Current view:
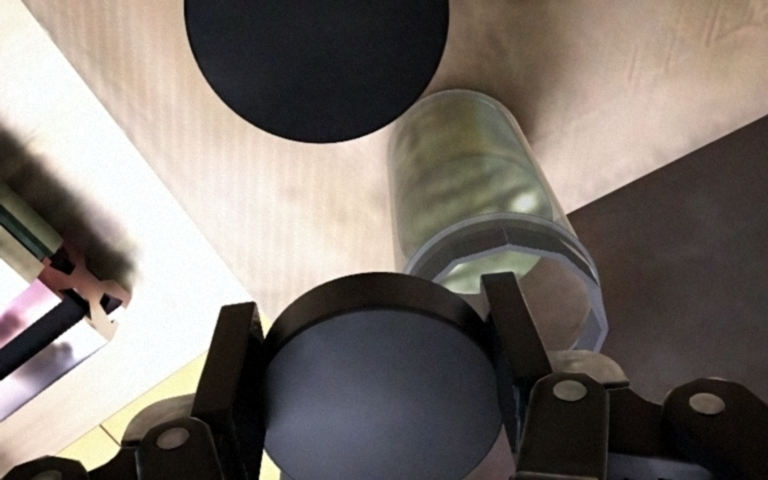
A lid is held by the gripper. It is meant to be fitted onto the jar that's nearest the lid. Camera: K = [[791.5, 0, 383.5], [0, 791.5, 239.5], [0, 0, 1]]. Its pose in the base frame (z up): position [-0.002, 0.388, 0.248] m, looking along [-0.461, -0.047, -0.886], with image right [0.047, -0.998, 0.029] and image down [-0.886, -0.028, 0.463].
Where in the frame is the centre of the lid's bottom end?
(378, 374)
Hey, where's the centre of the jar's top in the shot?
(505, 334)
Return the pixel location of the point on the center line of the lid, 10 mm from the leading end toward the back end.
(379, 405)
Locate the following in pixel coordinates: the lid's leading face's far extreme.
(396, 463)
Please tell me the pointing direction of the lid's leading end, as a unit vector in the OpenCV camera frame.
[-0.04, -0.46, 0.88]
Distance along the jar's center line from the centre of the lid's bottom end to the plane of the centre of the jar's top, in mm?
6.6 mm
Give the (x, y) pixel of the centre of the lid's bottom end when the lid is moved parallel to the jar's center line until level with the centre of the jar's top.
(377, 356)
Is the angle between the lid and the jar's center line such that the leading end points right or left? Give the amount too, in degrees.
0°
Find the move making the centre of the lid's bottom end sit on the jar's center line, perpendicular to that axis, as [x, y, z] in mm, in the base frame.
[6.4, -27.5, 0.0]
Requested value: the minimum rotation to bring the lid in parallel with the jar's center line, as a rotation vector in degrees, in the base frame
[0, 0, 0]
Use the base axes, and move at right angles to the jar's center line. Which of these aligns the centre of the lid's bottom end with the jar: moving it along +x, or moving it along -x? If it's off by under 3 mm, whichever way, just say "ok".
+x
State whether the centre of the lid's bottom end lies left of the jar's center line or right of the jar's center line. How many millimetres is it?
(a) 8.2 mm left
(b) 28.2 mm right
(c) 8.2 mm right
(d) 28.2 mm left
d
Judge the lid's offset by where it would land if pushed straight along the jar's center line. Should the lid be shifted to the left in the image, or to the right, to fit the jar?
It should be shifted to the right.
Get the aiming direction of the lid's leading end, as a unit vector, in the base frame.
[0.00, 0.01, -1.00]
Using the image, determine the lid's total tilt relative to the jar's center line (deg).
0°
